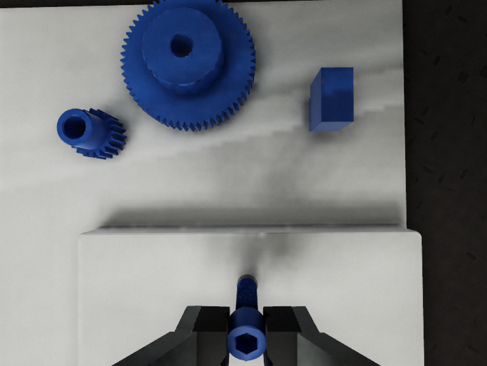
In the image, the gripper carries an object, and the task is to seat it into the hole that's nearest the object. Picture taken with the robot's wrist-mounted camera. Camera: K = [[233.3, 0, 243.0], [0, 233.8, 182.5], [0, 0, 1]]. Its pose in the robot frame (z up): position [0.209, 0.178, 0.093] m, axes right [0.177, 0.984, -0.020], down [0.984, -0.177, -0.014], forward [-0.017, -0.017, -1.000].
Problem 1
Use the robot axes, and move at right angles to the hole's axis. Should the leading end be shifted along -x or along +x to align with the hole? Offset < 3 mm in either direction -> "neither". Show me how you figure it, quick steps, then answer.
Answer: Move right ≈ 0.1 mm, along [0.19, 0.98, 0.00]
Move to the far side ≈ 0.4 mm, along [0.98, -0.19, 0.00]
x: 0.1 × 0.19 + 0.4 × 0.98 = 0.4 mm
Final answer: neither

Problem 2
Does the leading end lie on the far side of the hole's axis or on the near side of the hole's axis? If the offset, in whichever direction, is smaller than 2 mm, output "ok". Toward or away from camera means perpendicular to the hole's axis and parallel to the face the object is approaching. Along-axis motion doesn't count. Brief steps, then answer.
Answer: Leading end at [246, 285], hole at [247, 284]
Gap along the axis ≈ 2.1 mm
Pushed straight in, it lands at [247, 283]
Its miss has a component of 1.0 px to the near side
Scale that way ≈ 2.33 px/mm
Offset = 1.0 / 2.33 = 0.4 mm
Final answer: ok

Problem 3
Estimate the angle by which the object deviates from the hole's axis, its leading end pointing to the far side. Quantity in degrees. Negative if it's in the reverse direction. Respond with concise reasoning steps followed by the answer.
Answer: If it were straight, the object would be seen about 23° from end-on
It's seen about 34° from end-on
Its back end leans 34 - 23 = 11° to the far side, so its leading end points to the near side
Final answer: -11

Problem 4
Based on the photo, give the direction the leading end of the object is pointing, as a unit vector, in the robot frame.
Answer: [-0.19, 0.04, -0.98]

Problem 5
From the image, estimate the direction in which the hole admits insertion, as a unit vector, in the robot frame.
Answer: [0.00, 0.00, -1.00]

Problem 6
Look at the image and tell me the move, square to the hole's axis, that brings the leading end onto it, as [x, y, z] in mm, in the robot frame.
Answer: [0.5, 0.1, 0.0]

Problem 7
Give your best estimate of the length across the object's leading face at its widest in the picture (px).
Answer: 20

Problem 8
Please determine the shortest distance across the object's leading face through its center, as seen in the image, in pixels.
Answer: 18

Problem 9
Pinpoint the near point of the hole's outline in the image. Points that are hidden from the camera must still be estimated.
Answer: [247, 274]

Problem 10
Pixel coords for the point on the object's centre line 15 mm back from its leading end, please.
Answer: [246, 311]

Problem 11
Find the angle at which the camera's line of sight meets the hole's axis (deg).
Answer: 23

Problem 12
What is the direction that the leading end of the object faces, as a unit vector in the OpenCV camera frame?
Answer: [0.02, -0.18, 0.98]

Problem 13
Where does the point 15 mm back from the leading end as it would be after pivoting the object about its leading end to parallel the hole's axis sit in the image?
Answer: [246, 303]

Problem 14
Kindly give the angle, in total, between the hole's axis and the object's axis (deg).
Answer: 11
